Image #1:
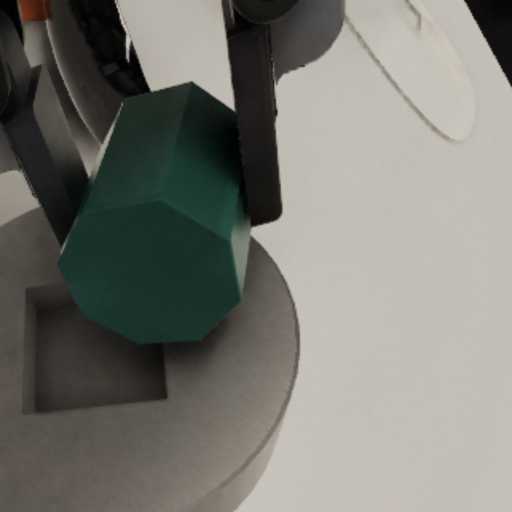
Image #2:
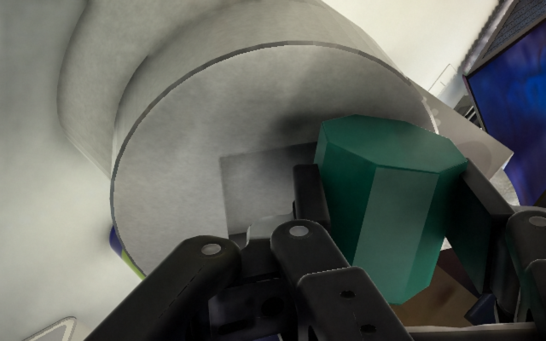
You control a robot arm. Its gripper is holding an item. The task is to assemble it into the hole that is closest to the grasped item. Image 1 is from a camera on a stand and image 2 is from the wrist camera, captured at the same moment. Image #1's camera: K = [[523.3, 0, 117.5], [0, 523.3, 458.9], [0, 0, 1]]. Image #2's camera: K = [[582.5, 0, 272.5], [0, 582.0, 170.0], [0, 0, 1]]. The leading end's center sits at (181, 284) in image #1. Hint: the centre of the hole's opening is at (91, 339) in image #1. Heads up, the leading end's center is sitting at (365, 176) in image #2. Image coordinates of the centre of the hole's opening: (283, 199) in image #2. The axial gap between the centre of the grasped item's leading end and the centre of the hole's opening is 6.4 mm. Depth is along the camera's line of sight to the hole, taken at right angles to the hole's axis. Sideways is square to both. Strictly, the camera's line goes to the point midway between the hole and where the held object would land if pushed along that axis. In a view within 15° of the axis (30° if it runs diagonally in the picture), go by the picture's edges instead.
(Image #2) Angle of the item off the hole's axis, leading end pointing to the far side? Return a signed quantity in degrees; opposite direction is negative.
+13
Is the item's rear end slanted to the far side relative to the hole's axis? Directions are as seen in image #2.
No
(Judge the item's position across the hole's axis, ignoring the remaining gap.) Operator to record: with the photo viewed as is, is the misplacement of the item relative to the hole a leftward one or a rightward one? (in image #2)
Rightward
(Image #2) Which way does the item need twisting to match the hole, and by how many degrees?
Counterclockwise, 13°
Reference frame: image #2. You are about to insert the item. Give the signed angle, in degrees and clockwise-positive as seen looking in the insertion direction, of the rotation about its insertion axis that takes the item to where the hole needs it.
-13°
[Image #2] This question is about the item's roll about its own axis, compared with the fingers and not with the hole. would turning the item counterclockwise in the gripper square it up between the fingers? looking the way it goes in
yes
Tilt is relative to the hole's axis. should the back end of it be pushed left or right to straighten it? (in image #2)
right
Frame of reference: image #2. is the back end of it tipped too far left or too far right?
left
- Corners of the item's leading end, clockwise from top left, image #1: (160, 238), (225, 228), (206, 340), (133, 345)
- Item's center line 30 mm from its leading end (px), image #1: (151, 178)
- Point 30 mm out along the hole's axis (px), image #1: (64, 263)
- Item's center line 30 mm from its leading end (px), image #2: (383, 224)
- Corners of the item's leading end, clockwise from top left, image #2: (349, 112), (409, 121), (380, 234), (324, 227)
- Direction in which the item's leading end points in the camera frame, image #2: [-0.02, -0.42, 0.91]
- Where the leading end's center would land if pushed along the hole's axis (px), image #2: (359, 165)
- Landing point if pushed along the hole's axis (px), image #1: (182, 300)
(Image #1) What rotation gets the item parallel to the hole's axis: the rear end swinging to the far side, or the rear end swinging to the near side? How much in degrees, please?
Near side, 12°
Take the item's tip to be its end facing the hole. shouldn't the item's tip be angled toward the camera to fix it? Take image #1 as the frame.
no
